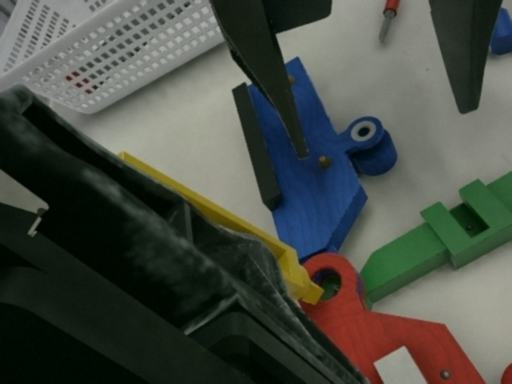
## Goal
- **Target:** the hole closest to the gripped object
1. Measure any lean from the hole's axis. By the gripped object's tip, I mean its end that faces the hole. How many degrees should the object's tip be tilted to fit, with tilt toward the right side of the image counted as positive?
-6°

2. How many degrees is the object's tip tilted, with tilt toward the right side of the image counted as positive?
6°

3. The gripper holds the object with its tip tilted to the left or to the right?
The tip is tilted to the right.

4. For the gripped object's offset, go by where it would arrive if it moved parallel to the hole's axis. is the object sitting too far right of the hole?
no

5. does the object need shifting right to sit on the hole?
yes

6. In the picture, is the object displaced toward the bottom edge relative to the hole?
Yes

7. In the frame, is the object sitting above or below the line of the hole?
Below

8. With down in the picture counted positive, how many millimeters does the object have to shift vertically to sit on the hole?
-7.4 mm

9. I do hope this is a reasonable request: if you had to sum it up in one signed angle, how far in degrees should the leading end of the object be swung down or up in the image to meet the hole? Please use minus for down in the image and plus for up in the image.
-6°

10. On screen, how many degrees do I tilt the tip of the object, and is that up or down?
6°, down
